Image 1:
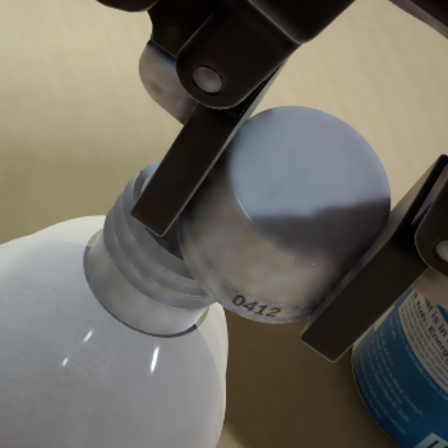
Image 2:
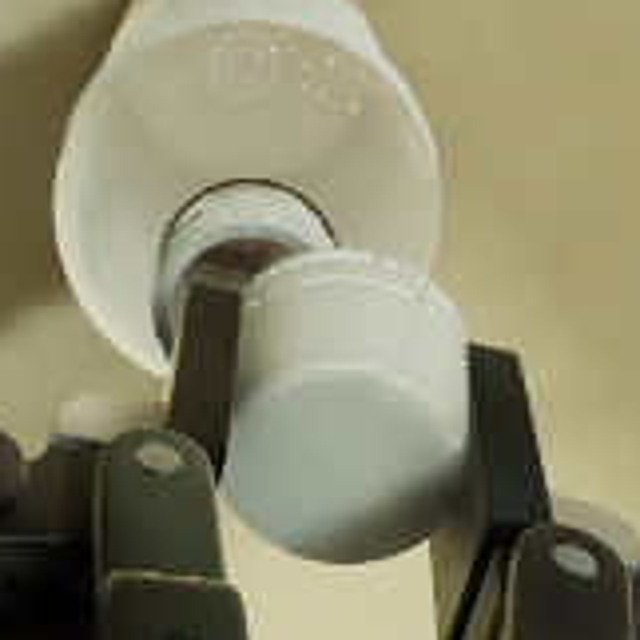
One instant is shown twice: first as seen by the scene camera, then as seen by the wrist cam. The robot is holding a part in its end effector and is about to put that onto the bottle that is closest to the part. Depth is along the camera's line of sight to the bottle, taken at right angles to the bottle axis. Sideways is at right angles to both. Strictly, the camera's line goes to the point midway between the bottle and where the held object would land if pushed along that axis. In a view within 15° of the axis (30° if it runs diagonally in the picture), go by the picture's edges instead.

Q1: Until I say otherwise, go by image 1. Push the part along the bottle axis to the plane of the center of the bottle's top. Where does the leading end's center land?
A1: [250, 255]

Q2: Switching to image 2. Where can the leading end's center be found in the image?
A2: [343, 352]

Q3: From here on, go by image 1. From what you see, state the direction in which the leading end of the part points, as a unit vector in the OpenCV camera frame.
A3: [-0.25, 0.46, 0.85]

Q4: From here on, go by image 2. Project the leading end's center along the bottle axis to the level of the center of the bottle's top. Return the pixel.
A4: [340, 339]

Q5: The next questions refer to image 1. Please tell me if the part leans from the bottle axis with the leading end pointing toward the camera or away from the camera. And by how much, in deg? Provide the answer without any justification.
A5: 16 deg away

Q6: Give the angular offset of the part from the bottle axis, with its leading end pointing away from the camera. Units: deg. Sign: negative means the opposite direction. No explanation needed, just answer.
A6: 16

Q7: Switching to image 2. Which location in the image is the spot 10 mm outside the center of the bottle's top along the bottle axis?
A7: [250, 341]

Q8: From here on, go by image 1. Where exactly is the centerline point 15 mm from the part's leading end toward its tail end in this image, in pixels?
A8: [292, 202]

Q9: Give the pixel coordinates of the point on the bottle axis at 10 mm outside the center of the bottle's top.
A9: [220, 178]

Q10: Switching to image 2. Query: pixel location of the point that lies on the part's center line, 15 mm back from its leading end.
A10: [341, 426]

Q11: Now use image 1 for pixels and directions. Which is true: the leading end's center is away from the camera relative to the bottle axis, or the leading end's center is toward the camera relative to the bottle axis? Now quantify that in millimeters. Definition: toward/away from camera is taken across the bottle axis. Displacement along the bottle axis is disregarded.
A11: 0 mm

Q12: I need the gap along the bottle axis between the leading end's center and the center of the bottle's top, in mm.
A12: 5

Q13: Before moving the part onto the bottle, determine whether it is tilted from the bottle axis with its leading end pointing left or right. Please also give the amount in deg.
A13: 0 deg

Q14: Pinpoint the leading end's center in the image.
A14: [262, 239]

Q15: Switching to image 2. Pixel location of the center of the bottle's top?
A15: [249, 315]

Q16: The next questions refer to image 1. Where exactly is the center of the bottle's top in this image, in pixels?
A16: [195, 212]
